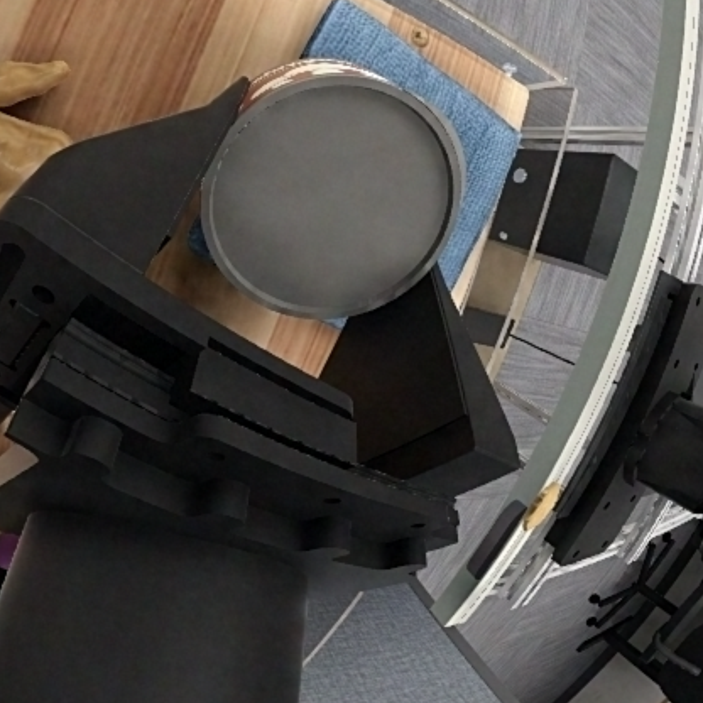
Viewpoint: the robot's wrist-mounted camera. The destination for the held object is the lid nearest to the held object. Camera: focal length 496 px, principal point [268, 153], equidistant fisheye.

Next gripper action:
Tilt the held object's back end 18° up in the image and 9° away from the camera, pivoting on its leading end. Move the held object 35.5 mm away from the camera. Then slide it straight on.
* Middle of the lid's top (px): [397, 180]
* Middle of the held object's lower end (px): [317, 168]
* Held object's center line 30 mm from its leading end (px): [336, 209]
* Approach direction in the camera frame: [-0.26, -0.04, 0.96]
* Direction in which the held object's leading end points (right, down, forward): [-0.06, -0.31, 0.95]
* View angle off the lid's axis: 31°
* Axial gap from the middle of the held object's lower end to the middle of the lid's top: 12.9 mm
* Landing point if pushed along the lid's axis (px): [302, 165]
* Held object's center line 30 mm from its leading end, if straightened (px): [362, 176]
